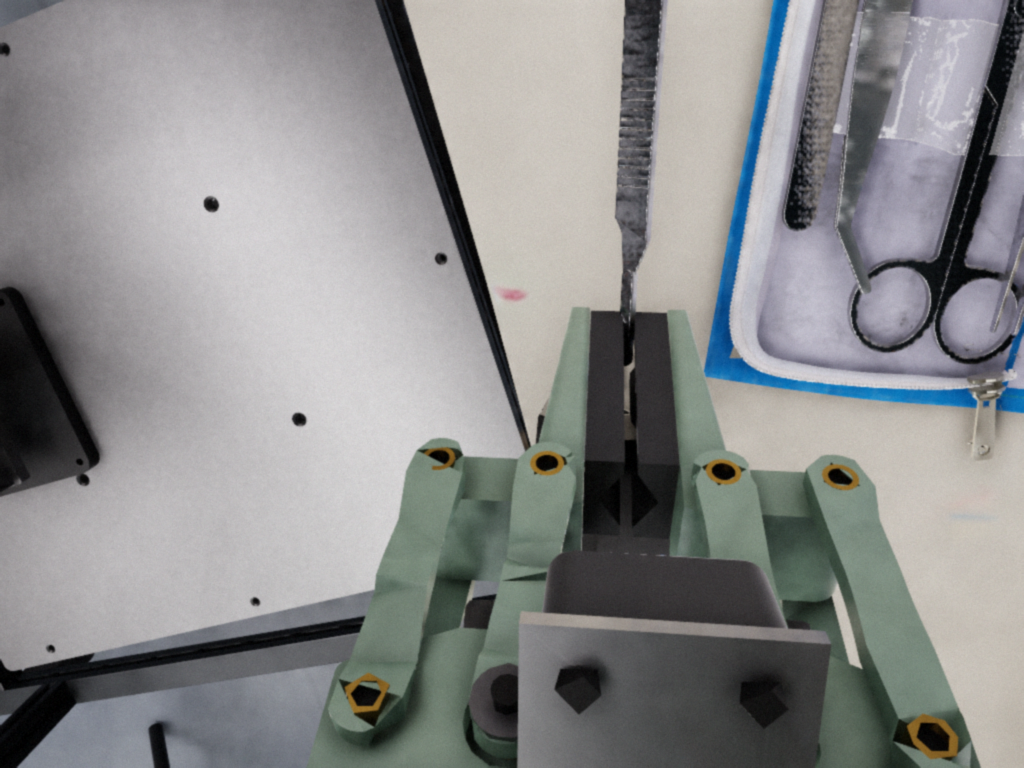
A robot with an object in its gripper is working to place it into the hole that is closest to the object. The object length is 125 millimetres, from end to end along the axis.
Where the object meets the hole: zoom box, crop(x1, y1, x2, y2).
crop(540, 220, 780, 460)
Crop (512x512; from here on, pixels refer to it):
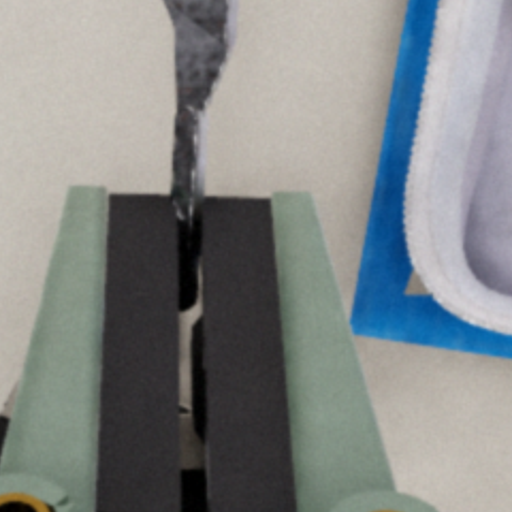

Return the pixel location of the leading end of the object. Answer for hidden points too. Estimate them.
x=180, y=310

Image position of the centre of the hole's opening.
x=166, y=408

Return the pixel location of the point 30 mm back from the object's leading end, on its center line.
x=195, y=39

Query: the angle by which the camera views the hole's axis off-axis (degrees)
71°

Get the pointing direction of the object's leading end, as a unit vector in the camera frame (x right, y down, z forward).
[-0.01, 0.95, 0.33]

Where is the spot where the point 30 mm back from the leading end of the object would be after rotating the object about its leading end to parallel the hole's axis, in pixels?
x=215, y=39

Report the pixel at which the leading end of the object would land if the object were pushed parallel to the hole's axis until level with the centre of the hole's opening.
x=168, y=401

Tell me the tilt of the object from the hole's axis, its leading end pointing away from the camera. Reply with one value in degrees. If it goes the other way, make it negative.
2

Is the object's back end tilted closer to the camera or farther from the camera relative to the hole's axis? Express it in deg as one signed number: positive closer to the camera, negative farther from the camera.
2

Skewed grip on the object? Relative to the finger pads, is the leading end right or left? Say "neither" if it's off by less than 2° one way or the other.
neither

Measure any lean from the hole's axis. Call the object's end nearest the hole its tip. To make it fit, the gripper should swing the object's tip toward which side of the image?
Left

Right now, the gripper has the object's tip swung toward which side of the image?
Right

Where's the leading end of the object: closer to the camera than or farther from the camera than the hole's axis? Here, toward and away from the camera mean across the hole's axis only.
Farther

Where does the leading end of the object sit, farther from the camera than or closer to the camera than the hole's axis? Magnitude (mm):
Farther, 2 mm

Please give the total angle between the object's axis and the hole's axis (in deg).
4°

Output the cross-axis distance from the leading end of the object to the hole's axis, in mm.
3 mm
